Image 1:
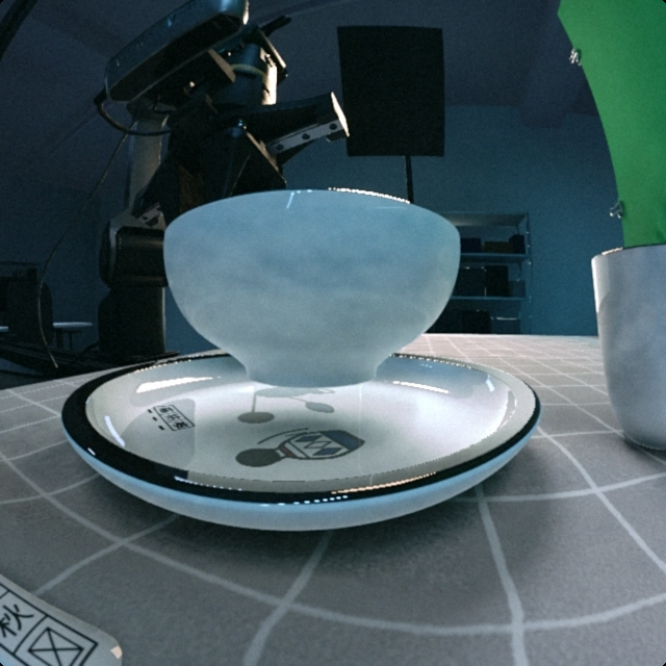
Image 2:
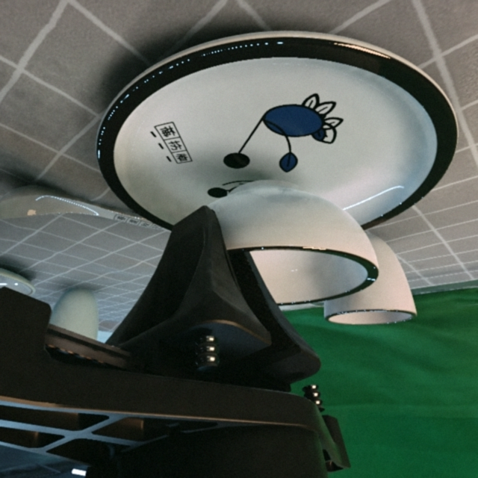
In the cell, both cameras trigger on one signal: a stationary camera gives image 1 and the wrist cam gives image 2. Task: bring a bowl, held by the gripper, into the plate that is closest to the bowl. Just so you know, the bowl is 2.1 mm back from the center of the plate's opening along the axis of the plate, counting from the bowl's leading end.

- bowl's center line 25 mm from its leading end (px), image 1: [311, 312]

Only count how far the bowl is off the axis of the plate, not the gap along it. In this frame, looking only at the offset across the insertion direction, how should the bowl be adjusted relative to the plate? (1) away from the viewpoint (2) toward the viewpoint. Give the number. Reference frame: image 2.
2

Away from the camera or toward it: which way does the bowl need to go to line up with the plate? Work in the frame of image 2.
toward
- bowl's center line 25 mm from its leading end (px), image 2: [268, 239]
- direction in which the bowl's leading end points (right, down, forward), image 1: [-0.01, 1.00, 0.04]
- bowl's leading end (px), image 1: [311, 375]
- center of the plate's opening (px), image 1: [297, 375]
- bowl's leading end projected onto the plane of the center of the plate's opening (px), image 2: [266, 198]

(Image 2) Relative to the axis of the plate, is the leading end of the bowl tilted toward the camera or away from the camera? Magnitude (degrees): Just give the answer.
1° away

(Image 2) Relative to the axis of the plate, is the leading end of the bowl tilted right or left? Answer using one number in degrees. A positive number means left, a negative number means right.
1
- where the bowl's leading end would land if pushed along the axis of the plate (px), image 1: [311, 380]
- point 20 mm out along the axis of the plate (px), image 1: [297, 329]
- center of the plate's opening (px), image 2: [267, 189]
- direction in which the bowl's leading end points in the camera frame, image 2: [-0.01, -0.92, 0.40]
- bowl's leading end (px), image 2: [266, 201]

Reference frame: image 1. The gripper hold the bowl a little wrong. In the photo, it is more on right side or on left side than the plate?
Right side

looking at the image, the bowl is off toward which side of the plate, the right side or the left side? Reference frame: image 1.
the right side

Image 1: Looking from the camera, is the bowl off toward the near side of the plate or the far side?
Near side
